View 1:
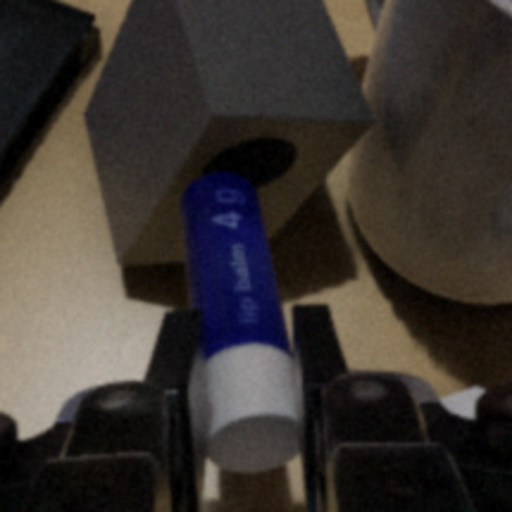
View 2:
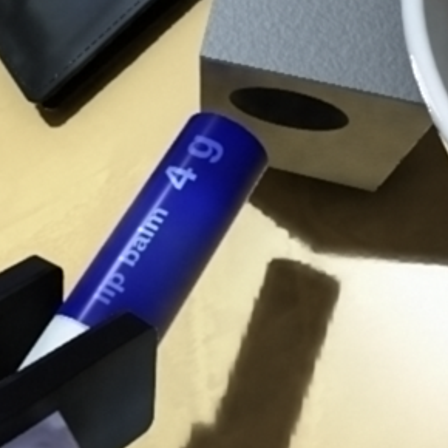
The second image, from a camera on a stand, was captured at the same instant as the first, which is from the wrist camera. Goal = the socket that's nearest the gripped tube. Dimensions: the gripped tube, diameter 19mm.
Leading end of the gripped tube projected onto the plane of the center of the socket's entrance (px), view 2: (237, 101)
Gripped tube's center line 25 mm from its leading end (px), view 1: (230, 275)
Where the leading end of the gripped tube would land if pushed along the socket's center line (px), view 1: (209, 170)

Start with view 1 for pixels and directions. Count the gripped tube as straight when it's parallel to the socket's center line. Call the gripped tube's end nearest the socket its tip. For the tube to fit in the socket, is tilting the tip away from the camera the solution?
No

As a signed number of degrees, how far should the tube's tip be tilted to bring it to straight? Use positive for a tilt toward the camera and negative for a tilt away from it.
+23°
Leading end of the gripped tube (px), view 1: (219, 202)
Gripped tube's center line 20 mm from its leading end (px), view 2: (181, 214)

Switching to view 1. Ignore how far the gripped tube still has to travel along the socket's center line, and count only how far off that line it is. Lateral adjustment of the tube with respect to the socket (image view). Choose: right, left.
Right
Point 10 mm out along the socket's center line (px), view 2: (278, 154)

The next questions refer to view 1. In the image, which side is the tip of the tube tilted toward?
Right

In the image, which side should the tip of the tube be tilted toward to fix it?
Left

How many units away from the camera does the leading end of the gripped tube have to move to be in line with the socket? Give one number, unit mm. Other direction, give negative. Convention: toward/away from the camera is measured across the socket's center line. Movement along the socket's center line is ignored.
4.3

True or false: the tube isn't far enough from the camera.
True
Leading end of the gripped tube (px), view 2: (228, 141)
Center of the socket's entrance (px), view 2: (287, 109)
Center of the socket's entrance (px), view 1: (249, 166)

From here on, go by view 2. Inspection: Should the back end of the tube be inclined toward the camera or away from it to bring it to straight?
The back end should be inclined 17° away from the camera.
